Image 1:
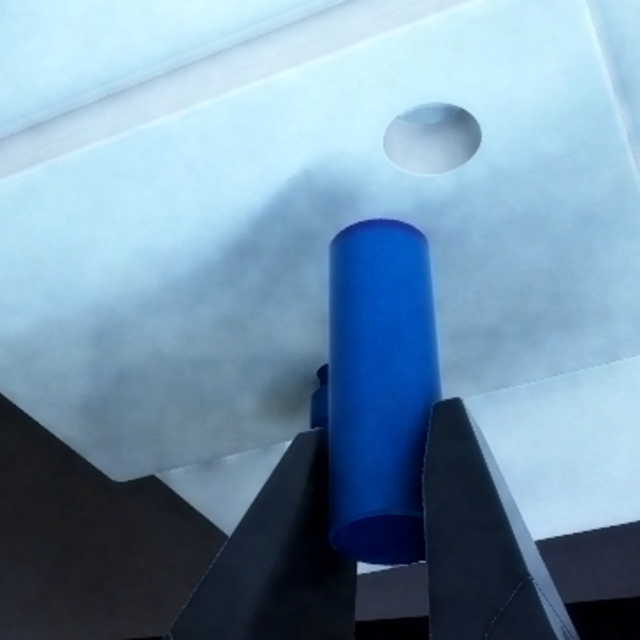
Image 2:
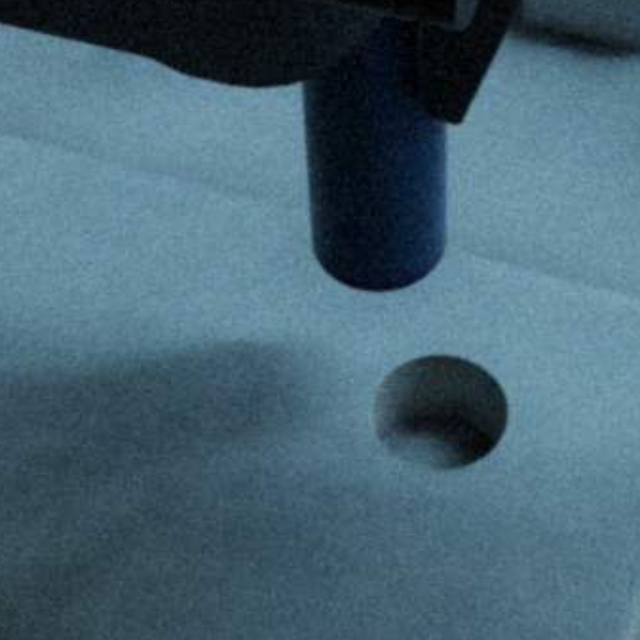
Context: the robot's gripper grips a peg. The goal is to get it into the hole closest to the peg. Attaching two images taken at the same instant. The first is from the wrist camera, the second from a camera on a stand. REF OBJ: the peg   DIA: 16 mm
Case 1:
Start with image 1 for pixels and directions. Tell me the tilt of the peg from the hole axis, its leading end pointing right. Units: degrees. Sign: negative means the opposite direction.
0.8
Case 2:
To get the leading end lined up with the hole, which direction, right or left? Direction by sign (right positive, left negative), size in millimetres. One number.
10.3
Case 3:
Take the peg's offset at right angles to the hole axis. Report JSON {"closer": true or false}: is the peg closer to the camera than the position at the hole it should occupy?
{"closer": true}
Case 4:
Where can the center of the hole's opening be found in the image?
x=432, y=141
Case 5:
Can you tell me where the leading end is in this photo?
x=378, y=251
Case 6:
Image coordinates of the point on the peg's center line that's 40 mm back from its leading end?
x=388, y=477
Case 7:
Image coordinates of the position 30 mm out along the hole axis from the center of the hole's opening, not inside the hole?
x=447, y=274
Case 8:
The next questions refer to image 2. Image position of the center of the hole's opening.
x=438, y=411
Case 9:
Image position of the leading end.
x=379, y=239
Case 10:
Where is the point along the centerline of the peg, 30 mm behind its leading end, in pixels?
x=373, y=78
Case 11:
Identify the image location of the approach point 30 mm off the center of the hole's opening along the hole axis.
x=440, y=270
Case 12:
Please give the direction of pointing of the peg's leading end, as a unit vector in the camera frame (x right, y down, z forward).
[0.09, 0.55, 0.83]
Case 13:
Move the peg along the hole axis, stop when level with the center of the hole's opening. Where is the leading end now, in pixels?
x=381, y=360
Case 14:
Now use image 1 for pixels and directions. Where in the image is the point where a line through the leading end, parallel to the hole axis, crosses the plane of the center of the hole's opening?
x=371, y=138
